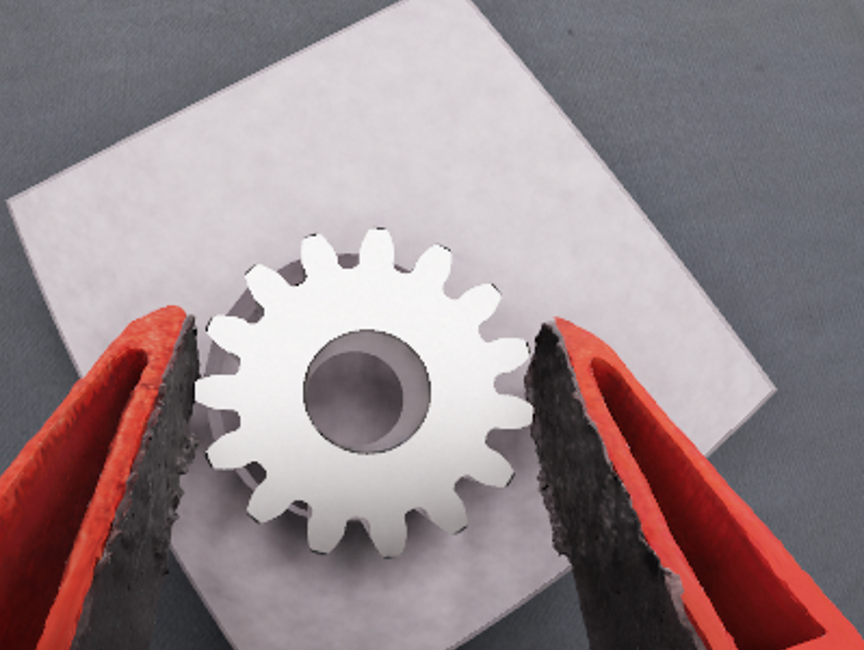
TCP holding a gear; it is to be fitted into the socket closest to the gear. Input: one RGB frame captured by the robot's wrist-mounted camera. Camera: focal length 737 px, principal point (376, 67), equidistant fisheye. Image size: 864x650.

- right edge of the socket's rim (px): (481, 383)
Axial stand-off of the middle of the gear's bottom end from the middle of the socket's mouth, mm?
Unclear from nearly end-on: roughly 0 to 10 mm. A side view would settle it.
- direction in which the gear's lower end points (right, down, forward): [-0.09, 0.46, 0.88]
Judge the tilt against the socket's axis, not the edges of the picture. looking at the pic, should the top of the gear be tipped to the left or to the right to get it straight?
left
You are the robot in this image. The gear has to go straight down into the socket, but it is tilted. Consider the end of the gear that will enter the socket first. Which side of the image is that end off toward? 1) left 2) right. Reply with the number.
1
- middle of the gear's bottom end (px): (354, 398)
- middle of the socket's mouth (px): (342, 384)
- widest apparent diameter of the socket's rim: 277 px
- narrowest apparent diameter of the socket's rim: 265 px
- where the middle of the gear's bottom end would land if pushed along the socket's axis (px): (353, 402)
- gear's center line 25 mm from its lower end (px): (367, 391)
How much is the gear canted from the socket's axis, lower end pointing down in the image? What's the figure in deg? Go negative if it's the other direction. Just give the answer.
-4
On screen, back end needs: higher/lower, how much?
Higher, 4°
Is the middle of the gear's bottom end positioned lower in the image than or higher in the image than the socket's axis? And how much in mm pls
lower, 3 mm
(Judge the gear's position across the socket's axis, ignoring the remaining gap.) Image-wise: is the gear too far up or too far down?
Too far down
